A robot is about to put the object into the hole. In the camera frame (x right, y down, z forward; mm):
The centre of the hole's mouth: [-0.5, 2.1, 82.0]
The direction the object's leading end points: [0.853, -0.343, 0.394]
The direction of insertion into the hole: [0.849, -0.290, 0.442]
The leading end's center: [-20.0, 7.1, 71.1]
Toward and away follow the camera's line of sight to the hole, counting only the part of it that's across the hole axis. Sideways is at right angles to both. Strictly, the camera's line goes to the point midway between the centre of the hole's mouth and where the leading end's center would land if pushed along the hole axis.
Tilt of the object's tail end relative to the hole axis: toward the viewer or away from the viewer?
away
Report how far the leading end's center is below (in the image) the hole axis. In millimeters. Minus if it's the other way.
-1.6
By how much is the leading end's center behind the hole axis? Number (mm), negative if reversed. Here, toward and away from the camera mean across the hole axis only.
-0.9
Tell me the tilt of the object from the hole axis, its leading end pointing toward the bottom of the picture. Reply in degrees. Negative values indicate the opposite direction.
-2.8
